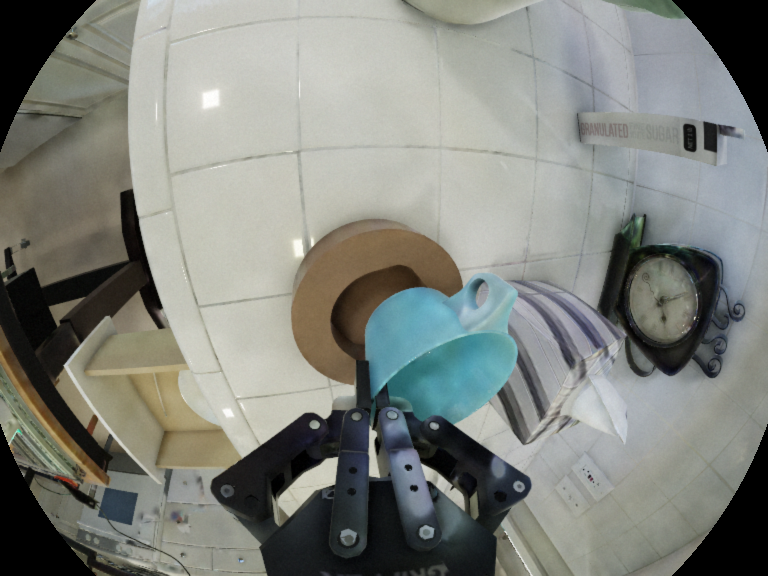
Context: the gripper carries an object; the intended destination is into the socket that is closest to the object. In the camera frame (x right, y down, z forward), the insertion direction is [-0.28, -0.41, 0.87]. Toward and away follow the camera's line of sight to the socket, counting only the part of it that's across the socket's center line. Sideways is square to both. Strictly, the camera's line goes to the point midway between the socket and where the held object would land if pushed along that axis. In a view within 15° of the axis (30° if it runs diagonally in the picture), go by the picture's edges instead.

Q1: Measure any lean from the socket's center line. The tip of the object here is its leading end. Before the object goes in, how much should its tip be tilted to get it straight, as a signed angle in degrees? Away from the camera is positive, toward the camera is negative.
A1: +8°

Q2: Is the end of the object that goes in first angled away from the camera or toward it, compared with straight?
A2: toward
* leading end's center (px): (408, 324)
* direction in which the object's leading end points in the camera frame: [-0.31, -0.53, 0.79]
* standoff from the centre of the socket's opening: 1.39 cm
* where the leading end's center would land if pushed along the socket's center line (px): (402, 315)
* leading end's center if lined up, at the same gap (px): (389, 329)
